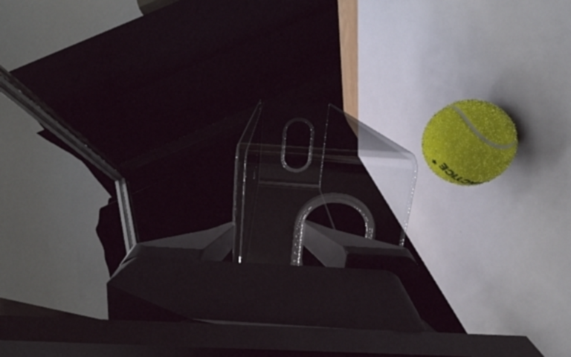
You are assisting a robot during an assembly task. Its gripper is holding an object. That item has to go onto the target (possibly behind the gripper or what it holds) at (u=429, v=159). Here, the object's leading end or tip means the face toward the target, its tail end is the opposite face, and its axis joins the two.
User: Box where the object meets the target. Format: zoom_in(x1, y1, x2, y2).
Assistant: zoom_in(221, 7, 571, 357)
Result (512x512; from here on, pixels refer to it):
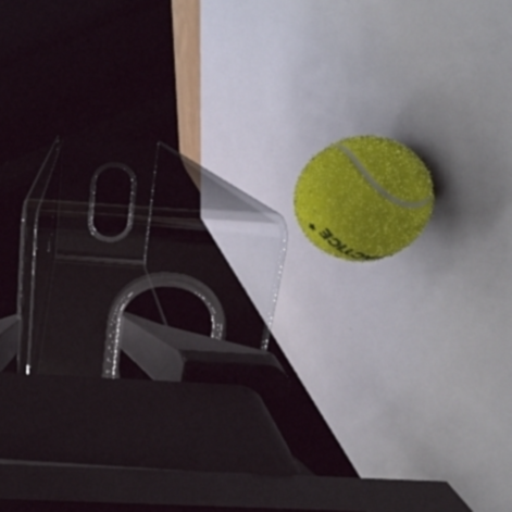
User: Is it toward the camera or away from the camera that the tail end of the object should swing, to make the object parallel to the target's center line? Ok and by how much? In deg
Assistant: Away, 4°
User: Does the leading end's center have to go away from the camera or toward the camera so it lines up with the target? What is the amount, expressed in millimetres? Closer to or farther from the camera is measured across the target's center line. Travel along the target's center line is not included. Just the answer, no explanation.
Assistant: Away, 2 mm
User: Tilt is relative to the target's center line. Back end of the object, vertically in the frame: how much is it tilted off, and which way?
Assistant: 28°, up
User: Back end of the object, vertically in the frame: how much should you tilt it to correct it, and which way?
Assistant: 28°, down
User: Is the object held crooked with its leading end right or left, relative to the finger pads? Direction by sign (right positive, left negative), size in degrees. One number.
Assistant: 89
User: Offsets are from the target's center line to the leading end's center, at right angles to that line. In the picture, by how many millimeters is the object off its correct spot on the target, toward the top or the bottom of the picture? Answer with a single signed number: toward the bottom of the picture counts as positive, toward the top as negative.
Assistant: -11 mm
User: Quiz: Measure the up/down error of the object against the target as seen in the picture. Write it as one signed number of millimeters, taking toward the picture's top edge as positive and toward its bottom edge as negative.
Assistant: +11 mm
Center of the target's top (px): (305, 223)
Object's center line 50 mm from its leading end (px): (87, 247)
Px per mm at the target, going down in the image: 1.9
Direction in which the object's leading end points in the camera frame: [1.00, 0.07, 0.05]
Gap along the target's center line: 67 mm
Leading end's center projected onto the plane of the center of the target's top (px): (297, 203)
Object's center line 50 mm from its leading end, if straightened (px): (95, 293)
